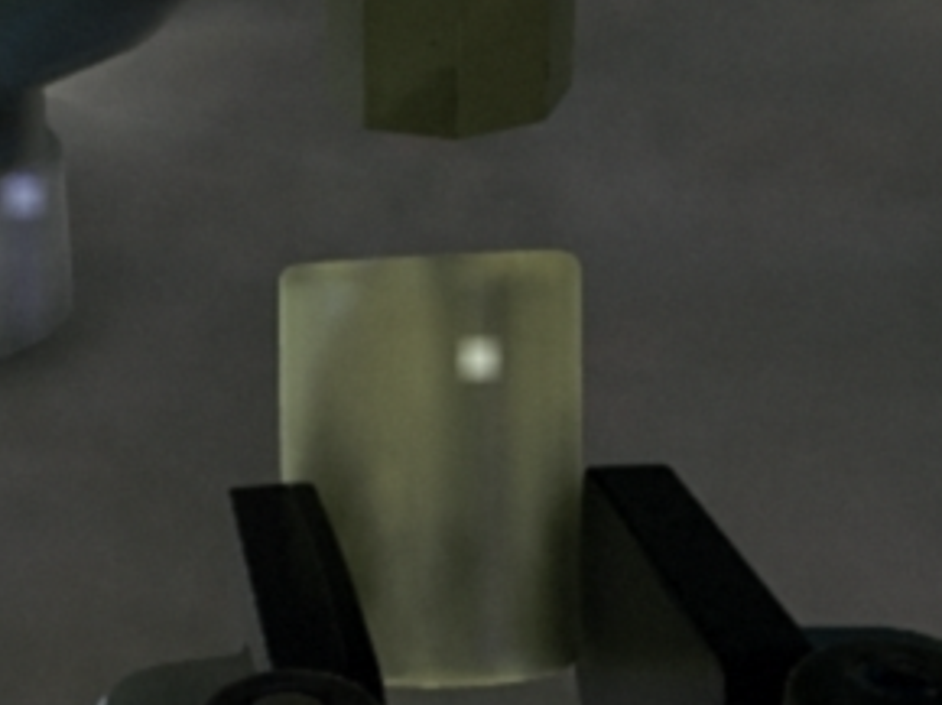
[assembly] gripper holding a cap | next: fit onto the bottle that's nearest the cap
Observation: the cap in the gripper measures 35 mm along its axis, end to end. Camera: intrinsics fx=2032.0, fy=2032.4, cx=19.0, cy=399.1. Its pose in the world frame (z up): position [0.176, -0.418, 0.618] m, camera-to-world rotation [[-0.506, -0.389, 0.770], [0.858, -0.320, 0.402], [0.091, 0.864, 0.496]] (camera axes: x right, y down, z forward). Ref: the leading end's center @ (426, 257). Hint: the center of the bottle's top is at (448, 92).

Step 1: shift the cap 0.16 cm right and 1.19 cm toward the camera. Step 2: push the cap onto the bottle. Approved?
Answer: Not yet. That move goes the wrong way. Tilt the cap's rear end 3 degrees left and 27 degrees away from the camera, pivoting on its leading end. Shift the cap 0.16 cm right and 1.19 cm away from the camera. Then slide it straight on.
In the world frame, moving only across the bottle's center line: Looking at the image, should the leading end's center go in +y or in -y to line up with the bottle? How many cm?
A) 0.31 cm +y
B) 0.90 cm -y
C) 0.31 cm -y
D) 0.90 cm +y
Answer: D
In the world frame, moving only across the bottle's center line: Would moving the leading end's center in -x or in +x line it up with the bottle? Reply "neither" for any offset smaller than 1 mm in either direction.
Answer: +x
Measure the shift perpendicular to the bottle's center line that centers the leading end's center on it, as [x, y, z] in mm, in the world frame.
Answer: [7.9, 9.0, 0.0]
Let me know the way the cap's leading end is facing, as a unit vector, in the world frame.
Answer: [0.38, 0.26, -0.89]
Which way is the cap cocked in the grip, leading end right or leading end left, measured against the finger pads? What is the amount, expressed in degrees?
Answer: right, 1 degree
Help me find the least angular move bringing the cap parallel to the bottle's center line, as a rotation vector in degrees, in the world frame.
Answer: [-16, 23, 0]
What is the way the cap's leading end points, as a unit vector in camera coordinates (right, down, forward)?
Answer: [-0.05, -1.00, -0.04]
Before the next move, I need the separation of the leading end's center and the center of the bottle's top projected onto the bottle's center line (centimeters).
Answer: 1.00 cm
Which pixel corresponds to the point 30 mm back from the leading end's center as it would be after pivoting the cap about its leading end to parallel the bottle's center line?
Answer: (423, 551)
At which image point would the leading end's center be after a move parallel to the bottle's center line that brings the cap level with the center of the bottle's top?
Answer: (427, 147)
